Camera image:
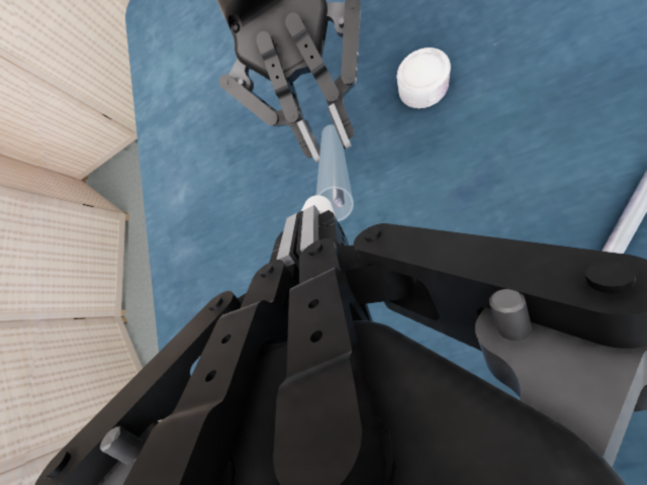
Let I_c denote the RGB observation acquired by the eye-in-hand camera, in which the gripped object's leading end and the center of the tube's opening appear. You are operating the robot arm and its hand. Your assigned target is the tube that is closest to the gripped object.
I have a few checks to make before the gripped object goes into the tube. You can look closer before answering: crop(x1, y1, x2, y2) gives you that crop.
crop(240, 120, 360, 240)
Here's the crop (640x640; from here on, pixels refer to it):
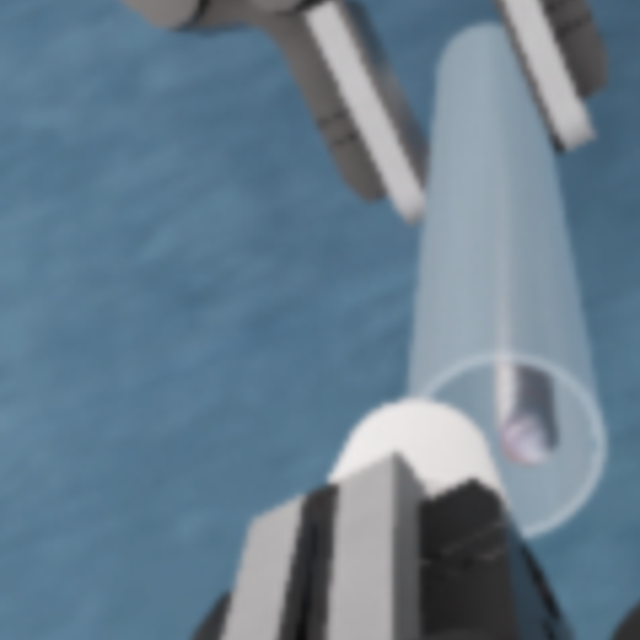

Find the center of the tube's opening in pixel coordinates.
[503, 451]

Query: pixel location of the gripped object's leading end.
[417, 468]

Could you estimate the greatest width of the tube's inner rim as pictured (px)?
180

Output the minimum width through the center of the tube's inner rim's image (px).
166

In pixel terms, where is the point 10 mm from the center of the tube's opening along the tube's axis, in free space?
[505, 492]

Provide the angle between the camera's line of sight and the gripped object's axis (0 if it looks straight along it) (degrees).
23

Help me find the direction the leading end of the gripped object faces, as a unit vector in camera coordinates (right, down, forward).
[0.01, -0.49, 0.87]

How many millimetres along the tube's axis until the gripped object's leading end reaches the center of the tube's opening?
1.7 mm

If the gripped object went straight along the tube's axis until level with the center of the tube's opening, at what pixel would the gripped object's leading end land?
[418, 461]

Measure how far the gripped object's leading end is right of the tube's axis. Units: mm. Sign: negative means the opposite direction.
-8.8

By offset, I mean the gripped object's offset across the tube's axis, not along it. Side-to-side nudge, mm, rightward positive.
8.8 mm
